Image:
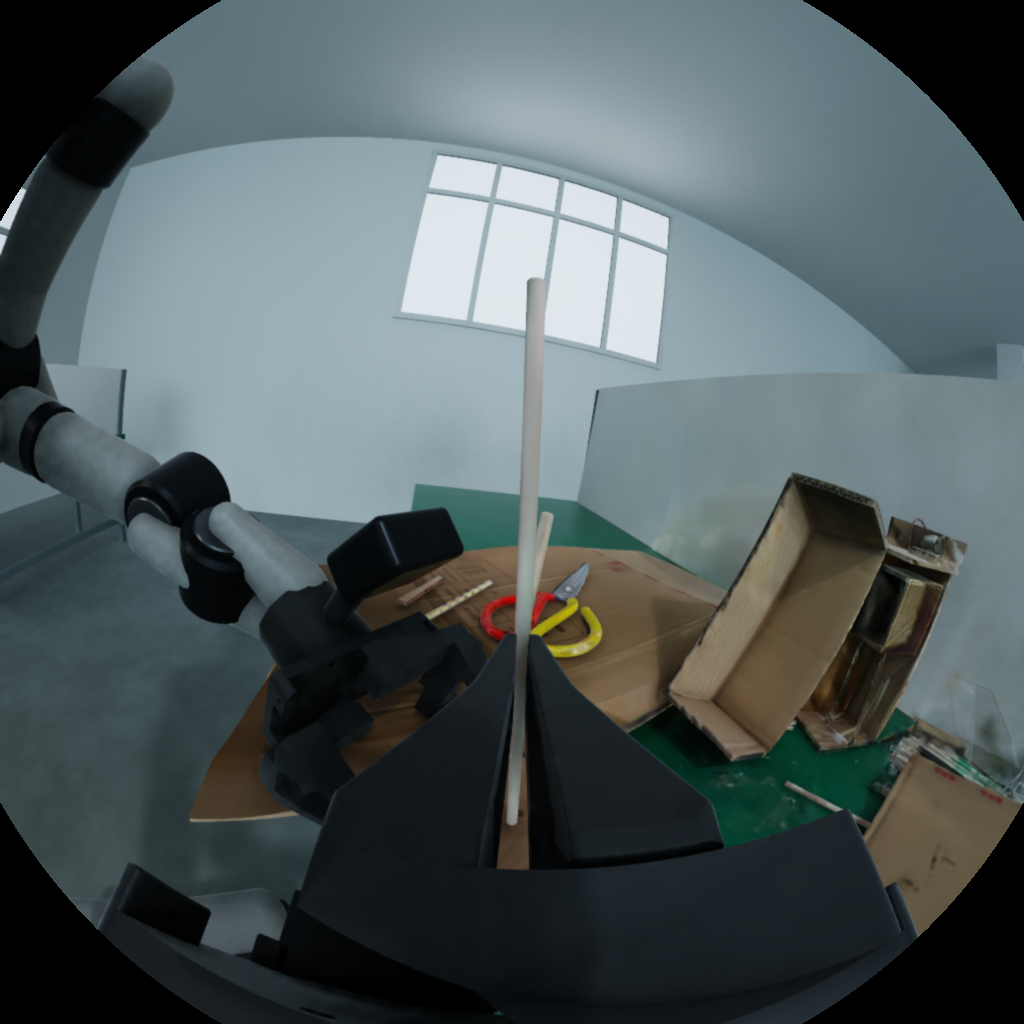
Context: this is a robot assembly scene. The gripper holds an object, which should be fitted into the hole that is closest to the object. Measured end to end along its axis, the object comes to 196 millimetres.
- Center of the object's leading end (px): (511, 821)
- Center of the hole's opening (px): (518, 812)
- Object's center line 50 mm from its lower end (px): (515, 754)
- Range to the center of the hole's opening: 20.0 cm
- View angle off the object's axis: 29.8°
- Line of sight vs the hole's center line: 36.7°
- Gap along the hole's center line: 3.1 mm
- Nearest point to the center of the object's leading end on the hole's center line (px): (519, 809)
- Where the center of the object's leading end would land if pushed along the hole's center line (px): (510, 825)

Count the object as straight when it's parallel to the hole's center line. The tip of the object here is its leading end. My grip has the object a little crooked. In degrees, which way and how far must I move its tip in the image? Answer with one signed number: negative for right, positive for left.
5.5°

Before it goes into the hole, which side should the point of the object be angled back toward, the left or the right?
It should be angled back toward the left.

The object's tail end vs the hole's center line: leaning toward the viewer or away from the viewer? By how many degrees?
Toward, 5.9°

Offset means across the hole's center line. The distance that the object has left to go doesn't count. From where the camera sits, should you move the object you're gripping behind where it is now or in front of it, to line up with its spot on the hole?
Behind

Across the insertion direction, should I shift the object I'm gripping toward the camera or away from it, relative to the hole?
I should shift it away from the camera.

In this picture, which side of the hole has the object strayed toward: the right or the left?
It has strayed toward the left.
